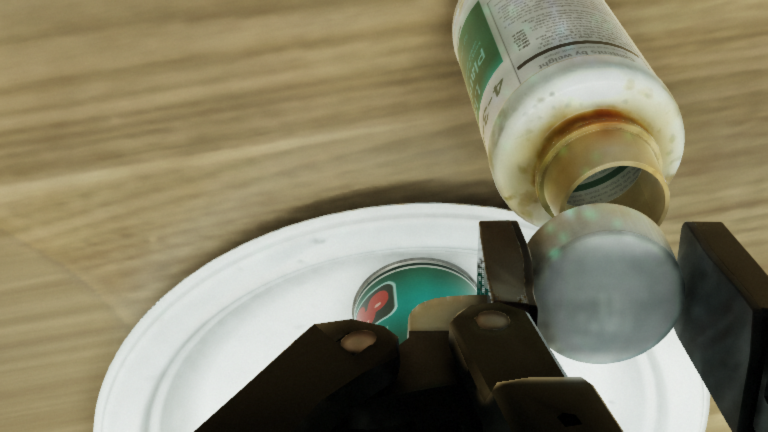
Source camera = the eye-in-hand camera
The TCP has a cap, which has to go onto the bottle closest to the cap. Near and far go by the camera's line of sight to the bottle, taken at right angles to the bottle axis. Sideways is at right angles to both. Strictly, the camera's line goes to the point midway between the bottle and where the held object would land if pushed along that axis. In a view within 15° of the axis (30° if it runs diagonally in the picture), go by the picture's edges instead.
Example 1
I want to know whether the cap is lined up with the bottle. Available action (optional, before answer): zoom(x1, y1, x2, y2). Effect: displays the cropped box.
zoom(428, 50, 768, 390)
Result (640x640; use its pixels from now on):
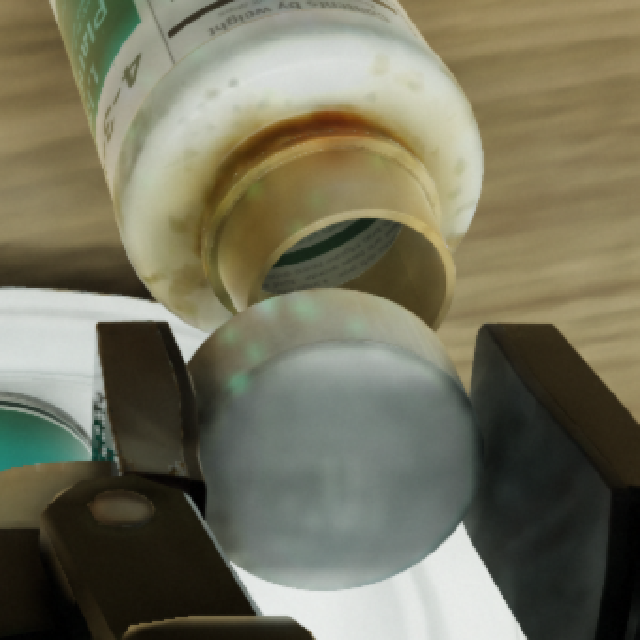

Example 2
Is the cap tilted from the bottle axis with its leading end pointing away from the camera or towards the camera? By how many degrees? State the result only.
Away, 10 degrees

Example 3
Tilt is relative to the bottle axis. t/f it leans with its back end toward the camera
true
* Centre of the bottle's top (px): [351, 299]
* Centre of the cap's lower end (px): [312, 414]
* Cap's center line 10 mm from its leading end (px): [333, 467]
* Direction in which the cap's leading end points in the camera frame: [0.02, -0.43, 0.90]
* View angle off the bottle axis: 38 degrees
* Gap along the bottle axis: 18 mm
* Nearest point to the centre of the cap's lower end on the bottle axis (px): [402, 404]
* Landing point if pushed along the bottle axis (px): [269, 308]
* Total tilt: 10 degrees
